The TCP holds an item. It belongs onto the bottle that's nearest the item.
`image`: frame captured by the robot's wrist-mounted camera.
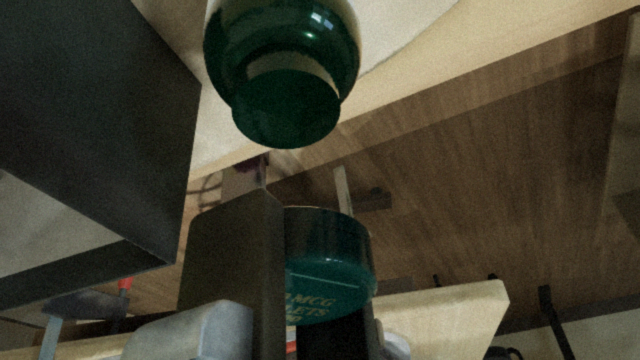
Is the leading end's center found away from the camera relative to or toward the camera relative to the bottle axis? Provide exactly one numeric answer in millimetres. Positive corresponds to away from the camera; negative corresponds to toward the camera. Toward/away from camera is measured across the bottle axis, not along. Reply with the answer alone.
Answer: 14.9

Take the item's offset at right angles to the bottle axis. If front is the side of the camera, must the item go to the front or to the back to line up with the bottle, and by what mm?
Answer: To the front, 14.9 mm.

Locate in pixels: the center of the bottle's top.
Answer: [286, 113]

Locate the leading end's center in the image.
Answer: [293, 247]

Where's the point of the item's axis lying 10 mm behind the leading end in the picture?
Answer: [295, 284]

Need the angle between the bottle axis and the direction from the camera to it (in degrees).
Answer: 44°

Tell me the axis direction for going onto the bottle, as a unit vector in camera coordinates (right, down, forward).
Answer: [-0.08, -0.80, 0.60]

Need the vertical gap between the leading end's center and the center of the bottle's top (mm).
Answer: 34.2 mm

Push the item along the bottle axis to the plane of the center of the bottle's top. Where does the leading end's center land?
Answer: [289, 148]
